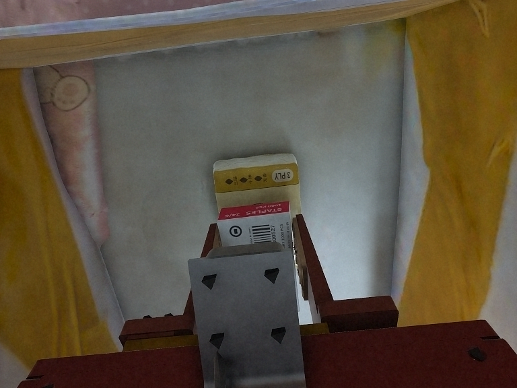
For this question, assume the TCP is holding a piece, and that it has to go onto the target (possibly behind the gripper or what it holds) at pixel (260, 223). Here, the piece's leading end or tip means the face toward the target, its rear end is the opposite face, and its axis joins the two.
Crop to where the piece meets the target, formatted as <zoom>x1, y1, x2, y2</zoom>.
<zoom>150, 138, 400, 388</zoom>
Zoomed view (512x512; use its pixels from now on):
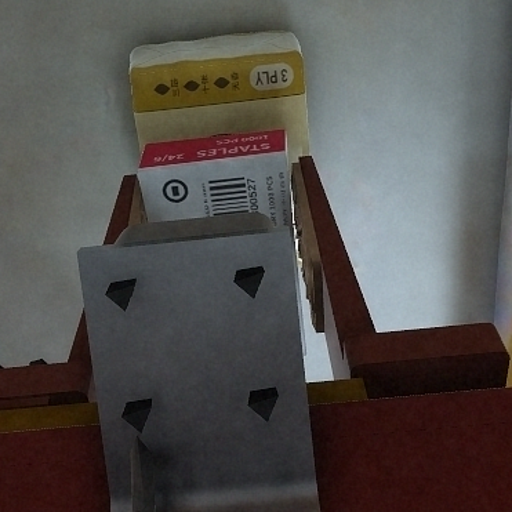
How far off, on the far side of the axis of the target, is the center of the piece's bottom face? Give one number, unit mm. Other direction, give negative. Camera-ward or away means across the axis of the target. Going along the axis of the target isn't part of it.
10.6
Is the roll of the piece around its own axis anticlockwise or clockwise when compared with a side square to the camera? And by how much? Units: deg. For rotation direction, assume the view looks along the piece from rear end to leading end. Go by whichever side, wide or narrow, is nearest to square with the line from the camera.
Anticlockwise, 5°
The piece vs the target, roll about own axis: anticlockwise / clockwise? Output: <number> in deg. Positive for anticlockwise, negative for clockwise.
0
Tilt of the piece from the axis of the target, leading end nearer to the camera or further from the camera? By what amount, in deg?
Nearer, 3°
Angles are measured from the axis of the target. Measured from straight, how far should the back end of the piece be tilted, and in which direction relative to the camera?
3°, toward the camera
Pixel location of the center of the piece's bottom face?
(228, 238)
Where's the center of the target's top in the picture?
(226, 175)
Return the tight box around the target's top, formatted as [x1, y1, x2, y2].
[133, 61, 311, 270]
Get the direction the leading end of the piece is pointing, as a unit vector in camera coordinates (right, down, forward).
[-0.01, -0.44, 0.90]
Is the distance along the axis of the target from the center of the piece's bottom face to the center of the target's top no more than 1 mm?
No
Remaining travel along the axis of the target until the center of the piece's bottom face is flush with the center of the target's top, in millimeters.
18.8 mm
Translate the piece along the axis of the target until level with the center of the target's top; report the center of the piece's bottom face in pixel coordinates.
(227, 205)
